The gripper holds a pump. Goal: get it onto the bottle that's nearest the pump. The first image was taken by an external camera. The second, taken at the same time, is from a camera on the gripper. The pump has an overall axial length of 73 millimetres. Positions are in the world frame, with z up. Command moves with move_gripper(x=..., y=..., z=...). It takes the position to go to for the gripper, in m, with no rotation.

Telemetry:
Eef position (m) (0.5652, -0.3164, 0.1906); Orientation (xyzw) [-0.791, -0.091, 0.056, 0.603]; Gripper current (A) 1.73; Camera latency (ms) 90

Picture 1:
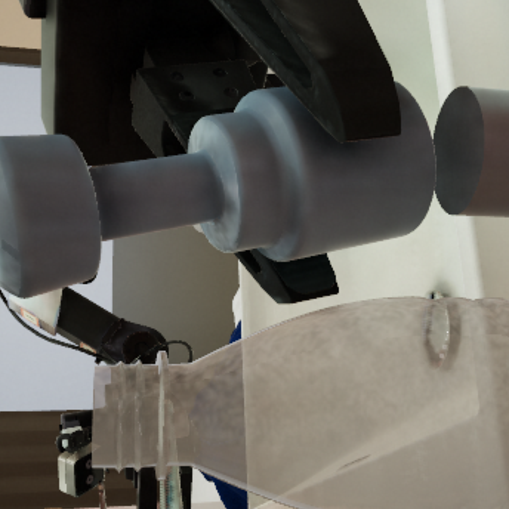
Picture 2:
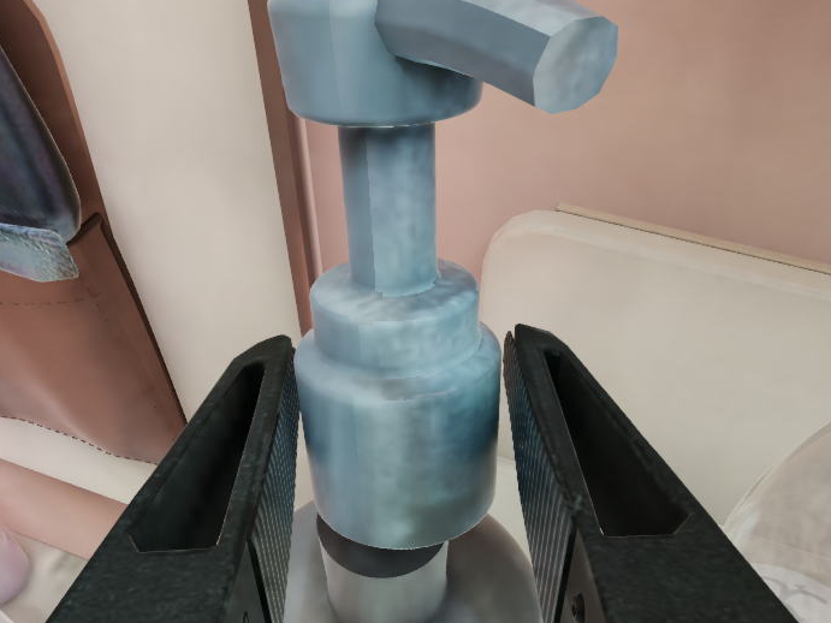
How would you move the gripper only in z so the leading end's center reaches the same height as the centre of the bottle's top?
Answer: move_gripper(x=0.5652, y=-0.3164, z=0.1790)
